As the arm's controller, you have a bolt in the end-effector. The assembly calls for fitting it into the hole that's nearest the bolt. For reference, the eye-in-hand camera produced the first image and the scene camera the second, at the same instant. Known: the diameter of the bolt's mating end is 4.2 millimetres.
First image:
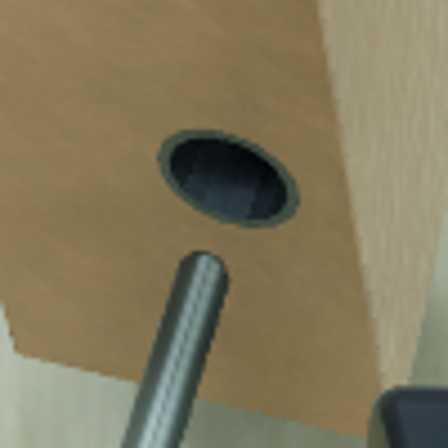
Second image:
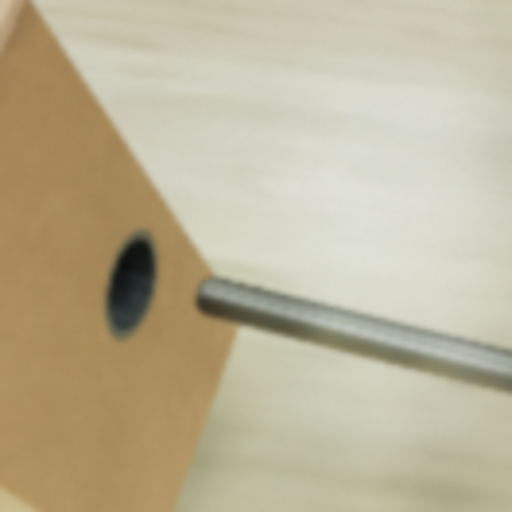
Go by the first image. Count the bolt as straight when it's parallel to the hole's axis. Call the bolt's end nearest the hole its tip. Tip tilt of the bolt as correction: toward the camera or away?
As correction, the tip should be tilted 4° away from the camera.

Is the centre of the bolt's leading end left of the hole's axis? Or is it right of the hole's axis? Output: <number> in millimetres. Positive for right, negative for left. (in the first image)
0.5

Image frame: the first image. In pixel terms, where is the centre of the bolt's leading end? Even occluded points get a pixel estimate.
[207, 261]

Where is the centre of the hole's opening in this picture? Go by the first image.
[227, 179]

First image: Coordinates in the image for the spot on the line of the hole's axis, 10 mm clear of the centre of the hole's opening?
[193, 284]

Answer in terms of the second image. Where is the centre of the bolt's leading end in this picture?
[201, 293]

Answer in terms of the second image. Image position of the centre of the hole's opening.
[132, 284]

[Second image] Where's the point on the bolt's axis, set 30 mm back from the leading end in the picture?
[480, 364]

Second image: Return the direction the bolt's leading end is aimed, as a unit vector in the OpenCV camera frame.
[-0.93, -0.20, 0.32]

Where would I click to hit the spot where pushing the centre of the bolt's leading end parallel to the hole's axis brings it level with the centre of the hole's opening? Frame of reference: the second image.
[133, 277]

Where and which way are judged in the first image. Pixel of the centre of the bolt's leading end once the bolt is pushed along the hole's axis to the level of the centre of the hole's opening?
[234, 177]

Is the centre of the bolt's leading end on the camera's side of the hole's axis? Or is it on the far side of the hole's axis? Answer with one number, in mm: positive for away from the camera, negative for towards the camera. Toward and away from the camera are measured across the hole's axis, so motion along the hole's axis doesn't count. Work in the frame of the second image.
-0.2

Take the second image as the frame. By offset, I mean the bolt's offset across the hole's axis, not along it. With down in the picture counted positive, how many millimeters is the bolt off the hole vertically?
-0.8 mm
